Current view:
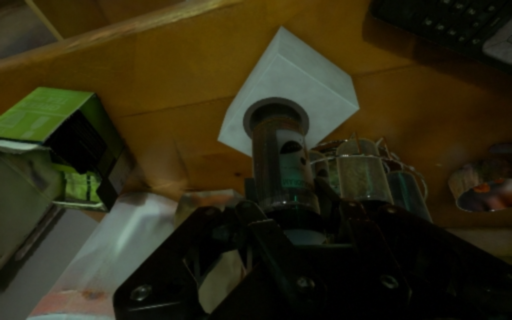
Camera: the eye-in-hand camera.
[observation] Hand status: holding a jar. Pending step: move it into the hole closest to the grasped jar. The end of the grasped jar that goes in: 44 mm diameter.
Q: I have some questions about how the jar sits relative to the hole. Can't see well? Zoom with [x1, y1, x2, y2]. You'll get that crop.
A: [190, 80, 410, 300]
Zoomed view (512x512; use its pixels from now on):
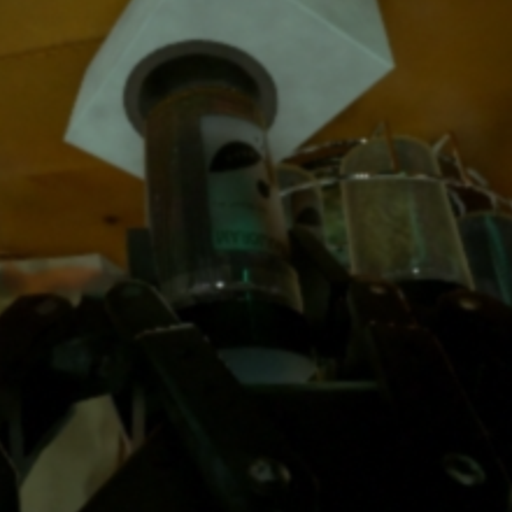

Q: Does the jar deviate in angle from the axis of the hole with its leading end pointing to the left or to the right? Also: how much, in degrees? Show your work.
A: Leading end at (203, 127)
50 mm back along its center line: (216, 245)
If it were straight, that would be at (193, 238)
The difference has a component of 24.2 px to the right
At about 3.26 px/mm, that's 24.2 / 3.26 = 7.4 mm
Its back end leans asin(7.4 / 50) = 9° that way, so its leading end points to the left
Final answer: 9 degrees left

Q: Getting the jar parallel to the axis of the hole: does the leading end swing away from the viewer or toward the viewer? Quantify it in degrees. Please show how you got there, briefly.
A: If it were straight, the jar would be seen about 43° from end-on
It's seen about 47° from end-on
Its back end leans 47 - 43 = 4° away from the viewer, so its leading end points toward the viewer
Final answer: 4 degrees away

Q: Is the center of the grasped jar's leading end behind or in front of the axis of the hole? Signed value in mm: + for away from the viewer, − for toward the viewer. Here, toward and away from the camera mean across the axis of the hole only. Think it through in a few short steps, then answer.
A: Leading end at (203, 127), hole at (199, 106)
Gap along the axis ≈ 11.4 mm
Pushed straight in, it lands at (204, 107)
Its miss has a component of 0.5 px away from the viewer
Scale that way ≈ 2.03 px/mm
Offset = 0.5 / 2.03 = 0.2 mm
Final answer: 0.2

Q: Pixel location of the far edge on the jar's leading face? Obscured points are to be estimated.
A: (198, 165)

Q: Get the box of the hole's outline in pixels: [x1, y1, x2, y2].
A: [137, 53, 262, 150]

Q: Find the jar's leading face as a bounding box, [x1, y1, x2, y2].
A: [144, 83, 262, 164]

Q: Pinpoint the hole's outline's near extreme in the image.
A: (203, 53)

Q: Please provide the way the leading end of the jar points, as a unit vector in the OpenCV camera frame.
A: [-0.03, -0.80, 0.60]

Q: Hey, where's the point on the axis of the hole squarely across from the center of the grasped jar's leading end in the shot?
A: (197, 126)

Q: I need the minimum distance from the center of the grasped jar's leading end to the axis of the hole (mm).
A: 2.2
